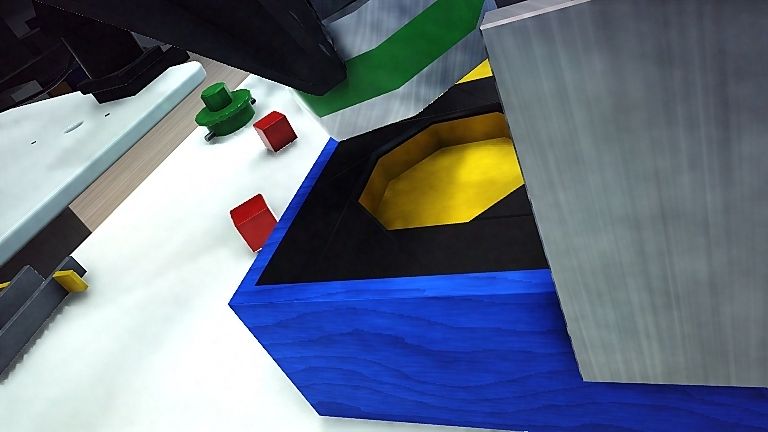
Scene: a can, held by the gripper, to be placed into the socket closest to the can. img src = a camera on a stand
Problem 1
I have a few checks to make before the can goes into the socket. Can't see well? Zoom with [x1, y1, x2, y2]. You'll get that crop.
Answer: [250, 10, 650, 410]
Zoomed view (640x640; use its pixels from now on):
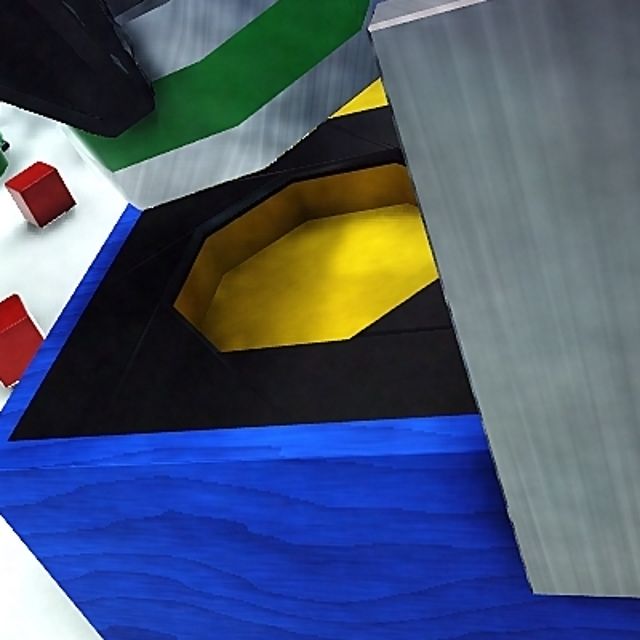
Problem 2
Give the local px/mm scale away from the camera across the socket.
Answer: 3.5
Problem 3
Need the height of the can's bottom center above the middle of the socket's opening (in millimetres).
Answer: 24.8
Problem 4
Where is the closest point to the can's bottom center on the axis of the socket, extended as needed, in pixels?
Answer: (255, 89)
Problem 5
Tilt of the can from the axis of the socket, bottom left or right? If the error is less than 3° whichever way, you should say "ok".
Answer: right
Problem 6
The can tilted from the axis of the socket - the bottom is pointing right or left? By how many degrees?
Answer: 8° right
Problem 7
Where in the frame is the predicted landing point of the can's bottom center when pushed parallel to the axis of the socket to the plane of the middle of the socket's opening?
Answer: (303, 249)
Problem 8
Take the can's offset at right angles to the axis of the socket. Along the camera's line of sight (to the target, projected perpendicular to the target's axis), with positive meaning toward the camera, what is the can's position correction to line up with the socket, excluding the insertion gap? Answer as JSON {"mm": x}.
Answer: {"mm": -1.4}
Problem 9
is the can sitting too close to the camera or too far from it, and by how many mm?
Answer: too close to the camera, 1.4 mm
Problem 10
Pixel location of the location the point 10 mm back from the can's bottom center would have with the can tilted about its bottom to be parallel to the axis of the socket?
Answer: (214, 27)
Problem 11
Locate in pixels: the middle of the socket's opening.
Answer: (313, 239)
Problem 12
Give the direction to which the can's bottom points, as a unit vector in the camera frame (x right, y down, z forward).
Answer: [0.49, 0.69, 0.53]
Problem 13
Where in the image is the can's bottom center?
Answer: (243, 98)
